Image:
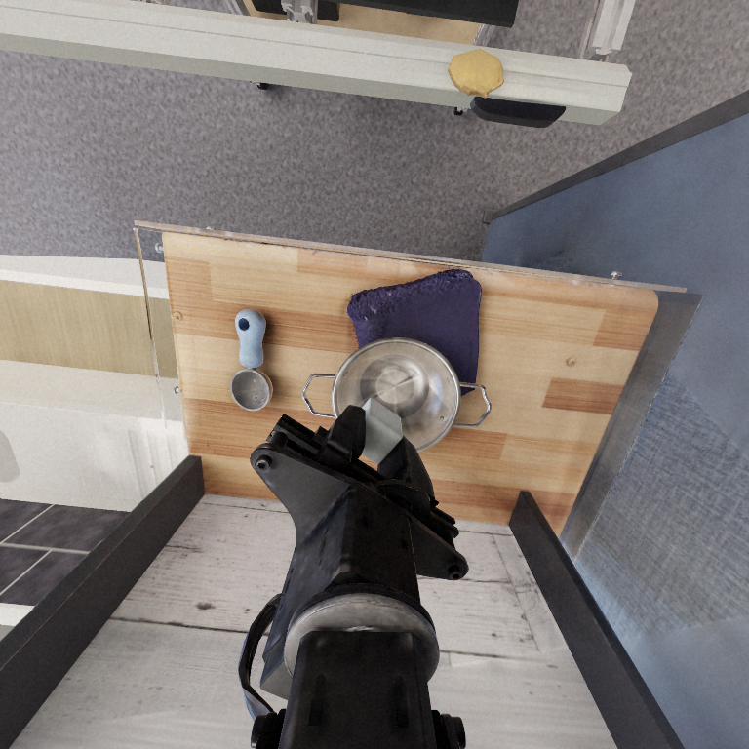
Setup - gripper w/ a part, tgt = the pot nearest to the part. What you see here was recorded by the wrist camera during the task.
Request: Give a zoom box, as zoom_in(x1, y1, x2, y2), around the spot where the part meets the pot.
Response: zoom_in(210, 200, 520, 510)
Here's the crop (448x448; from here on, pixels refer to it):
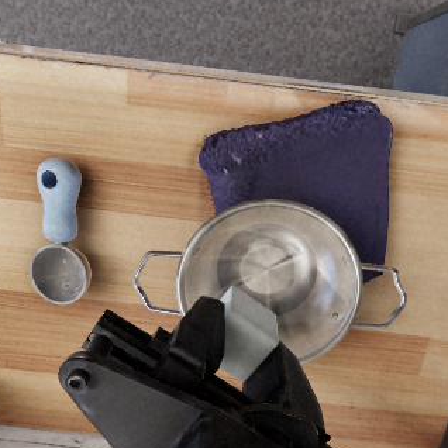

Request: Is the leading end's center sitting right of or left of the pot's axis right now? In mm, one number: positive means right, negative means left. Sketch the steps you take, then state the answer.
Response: Leading end at x=238, y=318, pot at x=269, y=292
Gap along the axis ≈ 34.1 mm
Pushed straight in, it lands at x=239, y=286
Its miss has a component of 29.3 px left
Scale that way ≈ 1.92 px/mm
Offset = 29.3 / 1.92 = 15.3 mm
So: -15.3

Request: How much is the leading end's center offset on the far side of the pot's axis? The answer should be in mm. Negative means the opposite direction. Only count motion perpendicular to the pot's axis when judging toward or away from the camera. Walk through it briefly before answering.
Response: Leading end at x=238, y=318, pot at x=269, y=292
Gap along the axis ≈ 34.1 mm
Pushed straight in, it lands at x=239, y=286
Its miss has a component of 6.7 px towards the camera
Scale that way ≈ 1.75 px/mm
Offset = 6.7 / 1.75 = 3.8 mm
So: -3.8

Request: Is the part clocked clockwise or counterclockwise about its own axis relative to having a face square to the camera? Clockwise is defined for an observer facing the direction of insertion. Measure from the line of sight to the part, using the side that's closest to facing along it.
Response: Clockwise
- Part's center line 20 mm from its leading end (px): x=237, y=342
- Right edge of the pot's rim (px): x=357, y=288
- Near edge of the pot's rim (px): x=266, y=207
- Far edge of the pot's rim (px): x=271, y=366
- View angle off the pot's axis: 26 degrees
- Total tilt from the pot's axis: 1 degree
